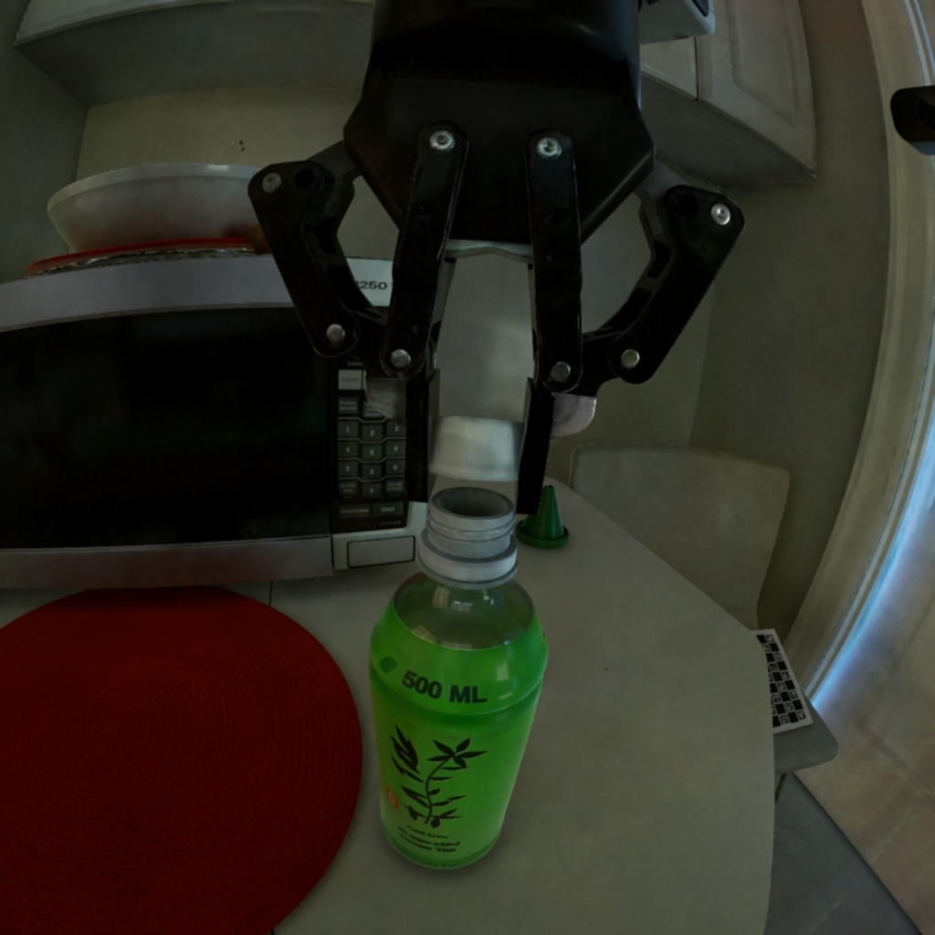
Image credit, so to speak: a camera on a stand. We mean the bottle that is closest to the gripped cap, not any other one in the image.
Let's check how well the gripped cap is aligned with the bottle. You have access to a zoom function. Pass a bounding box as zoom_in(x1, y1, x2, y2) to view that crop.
zoom_in(370, 400, 550, 580)
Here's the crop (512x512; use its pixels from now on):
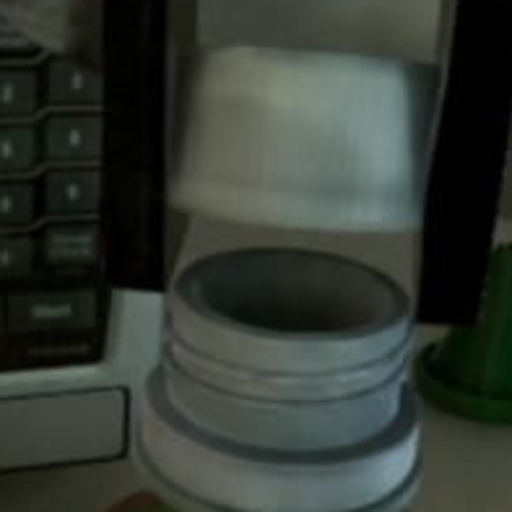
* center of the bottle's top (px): (293, 289)
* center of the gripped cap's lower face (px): (298, 214)
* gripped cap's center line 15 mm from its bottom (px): (309, 74)
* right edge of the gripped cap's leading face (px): (436, 225)
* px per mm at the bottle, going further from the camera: 3.7
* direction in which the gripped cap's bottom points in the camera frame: [-0.08, 0.99, 0.09]
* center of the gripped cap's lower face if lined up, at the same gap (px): (298, 226)
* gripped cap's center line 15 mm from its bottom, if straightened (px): (310, 79)
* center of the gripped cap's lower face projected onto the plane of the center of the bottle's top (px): (292, 276)
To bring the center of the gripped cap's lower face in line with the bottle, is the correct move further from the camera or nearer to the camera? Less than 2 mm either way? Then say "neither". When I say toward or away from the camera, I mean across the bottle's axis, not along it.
nearer
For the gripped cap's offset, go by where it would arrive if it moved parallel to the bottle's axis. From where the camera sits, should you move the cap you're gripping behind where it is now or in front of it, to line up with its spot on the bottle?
In front
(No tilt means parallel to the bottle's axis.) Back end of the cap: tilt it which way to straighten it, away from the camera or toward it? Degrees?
Toward the camera, 14.2°
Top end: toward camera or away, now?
away
